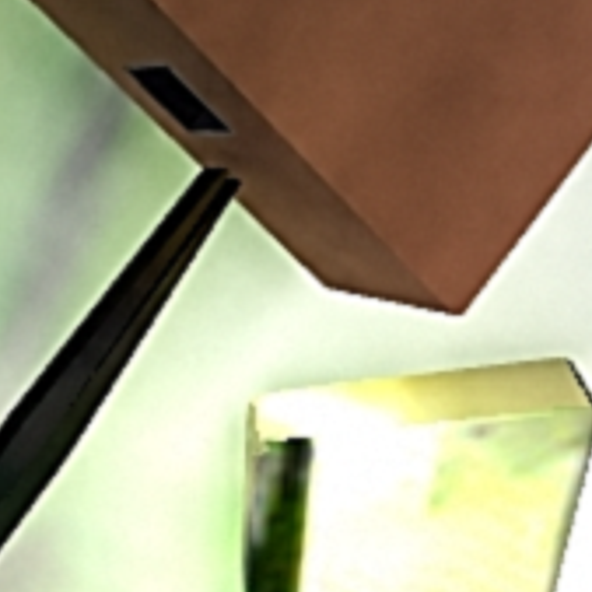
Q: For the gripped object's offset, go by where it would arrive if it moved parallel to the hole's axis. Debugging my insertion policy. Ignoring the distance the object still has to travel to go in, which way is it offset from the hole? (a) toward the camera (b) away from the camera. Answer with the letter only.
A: b
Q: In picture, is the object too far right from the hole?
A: Yes
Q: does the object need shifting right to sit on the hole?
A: no
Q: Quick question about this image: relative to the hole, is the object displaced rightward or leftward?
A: It's displaced rightward.
